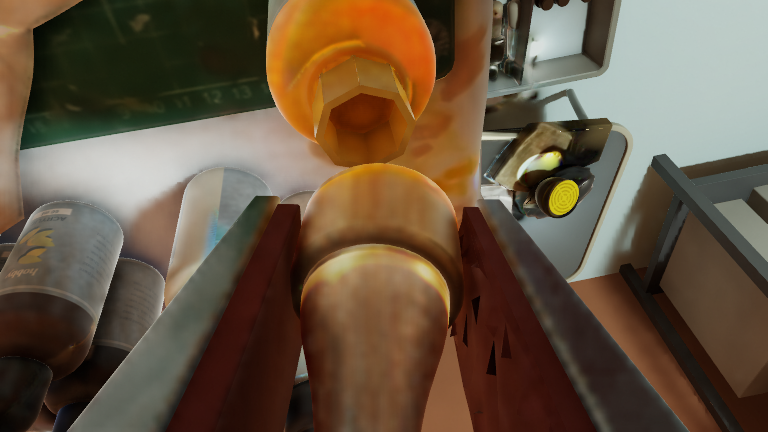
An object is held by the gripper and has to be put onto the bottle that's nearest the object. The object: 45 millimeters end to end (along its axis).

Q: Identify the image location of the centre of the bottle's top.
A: x=365, y=130

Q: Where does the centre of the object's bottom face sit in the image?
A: x=380, y=228

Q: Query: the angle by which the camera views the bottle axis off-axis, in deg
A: 34

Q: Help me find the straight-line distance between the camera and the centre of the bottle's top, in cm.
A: 9.0 cm

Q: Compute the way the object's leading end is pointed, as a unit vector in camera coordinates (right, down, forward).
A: [0.03, -0.58, 0.82]

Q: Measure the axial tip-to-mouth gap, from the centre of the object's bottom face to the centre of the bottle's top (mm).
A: 21.4

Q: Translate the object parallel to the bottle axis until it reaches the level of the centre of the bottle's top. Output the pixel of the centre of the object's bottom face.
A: x=363, y=146

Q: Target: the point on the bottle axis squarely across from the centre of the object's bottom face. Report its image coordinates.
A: x=384, y=212

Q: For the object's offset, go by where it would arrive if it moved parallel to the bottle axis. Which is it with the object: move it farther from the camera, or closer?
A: Move it closer to the camera, 3.1 mm.

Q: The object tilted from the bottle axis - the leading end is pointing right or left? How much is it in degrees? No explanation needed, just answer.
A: 9° right

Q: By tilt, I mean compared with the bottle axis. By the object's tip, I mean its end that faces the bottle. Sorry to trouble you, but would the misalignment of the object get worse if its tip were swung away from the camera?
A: Yes
